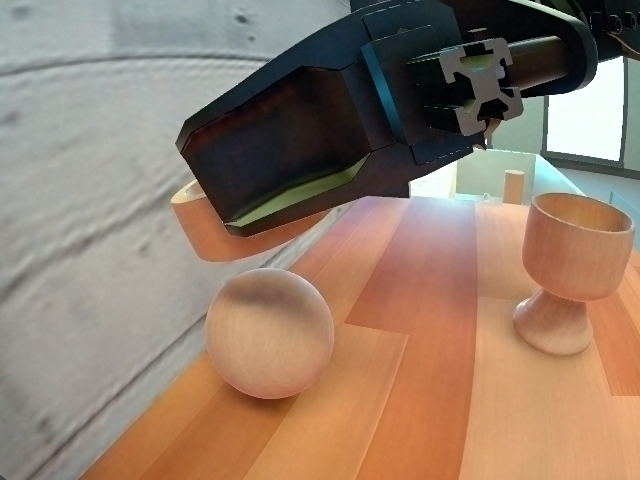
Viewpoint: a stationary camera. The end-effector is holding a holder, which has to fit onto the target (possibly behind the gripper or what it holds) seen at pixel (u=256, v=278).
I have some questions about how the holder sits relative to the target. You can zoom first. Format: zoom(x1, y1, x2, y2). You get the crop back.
zoom(180, 140, 390, 350)
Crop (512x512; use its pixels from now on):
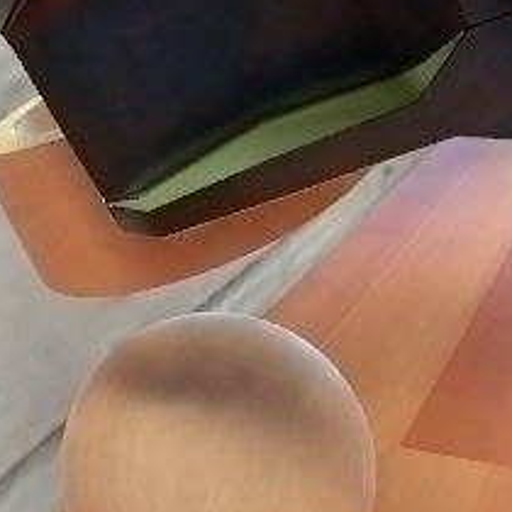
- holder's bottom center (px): [205, 192]
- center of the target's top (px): [187, 337]
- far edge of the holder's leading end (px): [194, 145]
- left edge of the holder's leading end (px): [40, 262]
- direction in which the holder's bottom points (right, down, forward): [0.31, 0.85, 0.43]
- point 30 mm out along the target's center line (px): [141, 81]
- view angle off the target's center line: 60.7°
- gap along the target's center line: 16 mm
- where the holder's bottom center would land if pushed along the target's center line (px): [226, 319]
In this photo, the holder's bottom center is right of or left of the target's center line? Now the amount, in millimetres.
right, 5 mm
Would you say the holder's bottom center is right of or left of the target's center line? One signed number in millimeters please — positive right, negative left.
5
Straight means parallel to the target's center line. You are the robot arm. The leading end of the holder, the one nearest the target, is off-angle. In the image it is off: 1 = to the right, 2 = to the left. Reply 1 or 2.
1
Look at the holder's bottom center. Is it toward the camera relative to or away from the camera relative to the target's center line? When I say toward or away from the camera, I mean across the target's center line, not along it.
away
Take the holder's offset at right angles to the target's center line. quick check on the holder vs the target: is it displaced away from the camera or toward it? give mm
away from the camera, 2 mm
